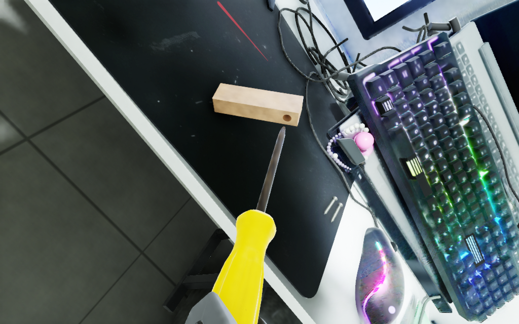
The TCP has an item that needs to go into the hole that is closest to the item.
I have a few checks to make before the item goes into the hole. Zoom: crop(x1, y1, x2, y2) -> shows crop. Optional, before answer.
crop(230, 80, 330, 180)
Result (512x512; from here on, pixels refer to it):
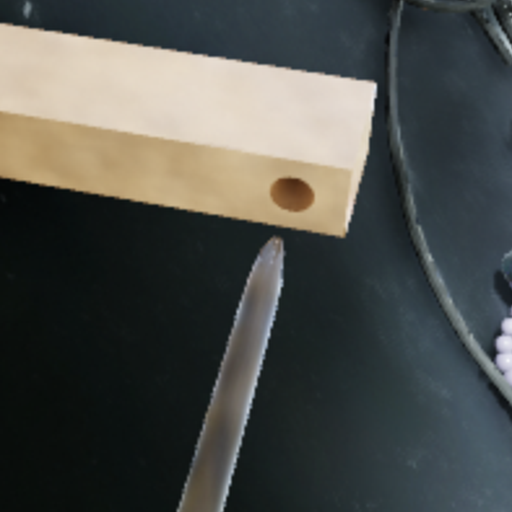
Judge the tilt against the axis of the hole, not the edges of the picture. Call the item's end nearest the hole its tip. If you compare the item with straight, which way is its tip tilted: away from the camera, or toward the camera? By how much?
Away from the camera, 12.1 degrees
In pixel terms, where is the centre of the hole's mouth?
(292, 194)
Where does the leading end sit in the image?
(276, 239)
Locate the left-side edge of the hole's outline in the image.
(269, 188)
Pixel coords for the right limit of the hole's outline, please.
(314, 201)
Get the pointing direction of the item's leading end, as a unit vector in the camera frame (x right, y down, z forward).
[0.21, -0.62, 0.76]
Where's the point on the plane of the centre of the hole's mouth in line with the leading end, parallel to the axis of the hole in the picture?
(291, 191)
